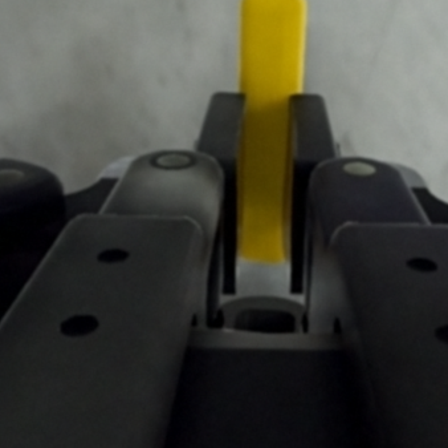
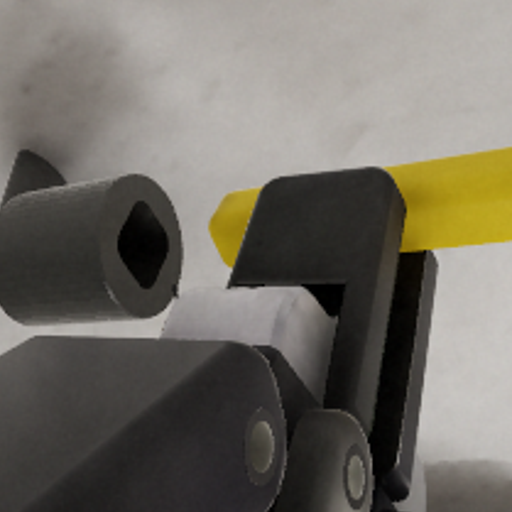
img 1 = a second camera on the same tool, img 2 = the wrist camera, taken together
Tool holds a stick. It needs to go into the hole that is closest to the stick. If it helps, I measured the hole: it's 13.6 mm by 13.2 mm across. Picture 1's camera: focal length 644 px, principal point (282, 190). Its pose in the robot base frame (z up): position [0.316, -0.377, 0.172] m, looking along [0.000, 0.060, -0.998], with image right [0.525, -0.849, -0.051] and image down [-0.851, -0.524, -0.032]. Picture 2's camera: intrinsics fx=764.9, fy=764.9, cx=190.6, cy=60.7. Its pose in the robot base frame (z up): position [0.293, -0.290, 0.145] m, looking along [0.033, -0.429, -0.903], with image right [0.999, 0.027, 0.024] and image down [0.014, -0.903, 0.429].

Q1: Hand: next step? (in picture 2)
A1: Turn the stick 8.0 degrees anticlockwise, as seen from its rear end. Then guide it straight in.

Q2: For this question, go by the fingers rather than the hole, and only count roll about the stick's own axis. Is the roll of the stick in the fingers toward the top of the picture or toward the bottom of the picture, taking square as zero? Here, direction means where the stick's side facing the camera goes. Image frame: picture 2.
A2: Up

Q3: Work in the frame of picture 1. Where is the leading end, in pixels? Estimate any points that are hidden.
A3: (264, 255)

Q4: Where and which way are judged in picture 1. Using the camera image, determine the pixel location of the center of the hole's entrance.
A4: (264, 325)

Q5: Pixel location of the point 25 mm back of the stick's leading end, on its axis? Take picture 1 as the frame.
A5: (269, 138)

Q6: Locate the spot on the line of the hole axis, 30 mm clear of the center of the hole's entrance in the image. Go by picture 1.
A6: (269, 195)

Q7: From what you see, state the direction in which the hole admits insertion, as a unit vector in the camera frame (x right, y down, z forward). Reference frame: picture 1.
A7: [-0.04, 0.94, 0.35]

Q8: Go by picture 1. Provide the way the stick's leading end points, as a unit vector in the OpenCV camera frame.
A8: [-0.04, 0.94, 0.34]

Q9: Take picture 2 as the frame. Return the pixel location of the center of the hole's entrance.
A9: (144, 244)

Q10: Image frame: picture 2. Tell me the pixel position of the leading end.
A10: (221, 231)

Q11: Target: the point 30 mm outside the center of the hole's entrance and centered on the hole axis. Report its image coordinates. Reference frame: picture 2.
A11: (291, 225)

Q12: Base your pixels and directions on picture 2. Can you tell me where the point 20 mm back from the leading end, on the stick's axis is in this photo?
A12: (329, 217)

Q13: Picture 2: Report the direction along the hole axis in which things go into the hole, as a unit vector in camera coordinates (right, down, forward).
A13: [-0.84, 0.22, 0.50]

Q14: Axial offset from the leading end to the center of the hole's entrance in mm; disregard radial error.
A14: 16.8 mm

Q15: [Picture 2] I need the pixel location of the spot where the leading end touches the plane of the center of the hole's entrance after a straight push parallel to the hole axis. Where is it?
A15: (143, 241)

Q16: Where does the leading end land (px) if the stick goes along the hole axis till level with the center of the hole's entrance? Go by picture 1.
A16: (262, 325)
